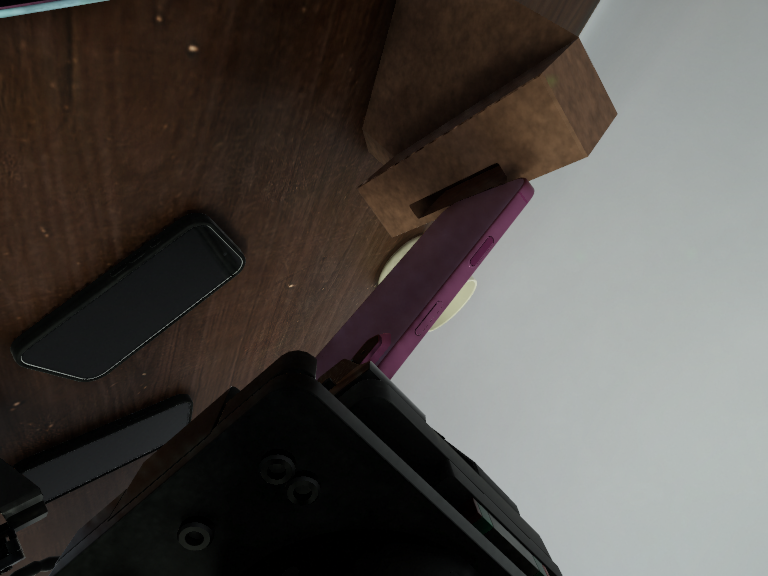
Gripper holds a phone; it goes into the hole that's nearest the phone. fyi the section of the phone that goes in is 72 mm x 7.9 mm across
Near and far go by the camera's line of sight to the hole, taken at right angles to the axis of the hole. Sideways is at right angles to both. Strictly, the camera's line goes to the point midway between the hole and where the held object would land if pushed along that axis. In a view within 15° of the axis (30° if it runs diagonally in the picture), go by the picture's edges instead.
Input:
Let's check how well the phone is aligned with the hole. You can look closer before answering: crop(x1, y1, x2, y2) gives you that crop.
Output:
crop(270, 40, 700, 470)
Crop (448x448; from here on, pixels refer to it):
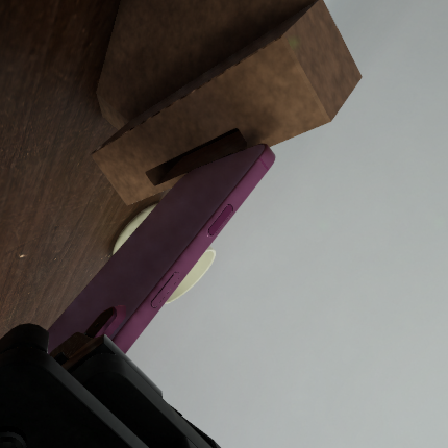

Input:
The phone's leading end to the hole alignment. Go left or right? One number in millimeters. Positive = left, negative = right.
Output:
16.2

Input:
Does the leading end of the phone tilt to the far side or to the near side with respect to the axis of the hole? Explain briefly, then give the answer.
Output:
If it were straight, the phone would be seen about 40° from end-on
It's seen about 52° from end-on
Its rear end leans 52 - 40 = 12° to the far side, so its leading end points to the near side
Final answer: Near side

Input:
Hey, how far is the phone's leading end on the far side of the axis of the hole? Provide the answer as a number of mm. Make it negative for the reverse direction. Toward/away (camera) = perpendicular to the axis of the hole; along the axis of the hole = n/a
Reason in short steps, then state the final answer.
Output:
Leading end at [229, 161], hole at [190, 160]
Gap along the axis ≈ 6.1 mm
Pushed straight in, it lands at [234, 155]
Its miss has a component of 33.0 px to the near side
Scale that way ≈ 1.41 px/mm
Offset = 33.0 / 1.41 = 23.4 mm
Final answer: -23.4

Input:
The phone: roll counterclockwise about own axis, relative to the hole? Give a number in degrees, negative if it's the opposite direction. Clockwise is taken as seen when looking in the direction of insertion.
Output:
2
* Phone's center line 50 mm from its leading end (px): [175, 226]
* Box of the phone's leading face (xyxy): [192, 140, 274, 178]
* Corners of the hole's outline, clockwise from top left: [144, 172], [237, 127], [248, 145], [154, 186]
